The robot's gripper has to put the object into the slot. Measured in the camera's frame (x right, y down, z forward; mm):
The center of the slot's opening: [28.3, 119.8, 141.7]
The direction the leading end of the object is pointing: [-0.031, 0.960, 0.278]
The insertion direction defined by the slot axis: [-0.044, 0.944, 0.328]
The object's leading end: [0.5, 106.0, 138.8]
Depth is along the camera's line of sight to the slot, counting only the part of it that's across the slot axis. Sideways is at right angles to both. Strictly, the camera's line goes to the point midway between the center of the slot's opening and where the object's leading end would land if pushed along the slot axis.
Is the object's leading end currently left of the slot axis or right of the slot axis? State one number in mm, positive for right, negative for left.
-28.0

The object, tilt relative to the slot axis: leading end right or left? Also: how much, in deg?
Right, 1°

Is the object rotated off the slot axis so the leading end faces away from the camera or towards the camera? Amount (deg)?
Towards, 3°
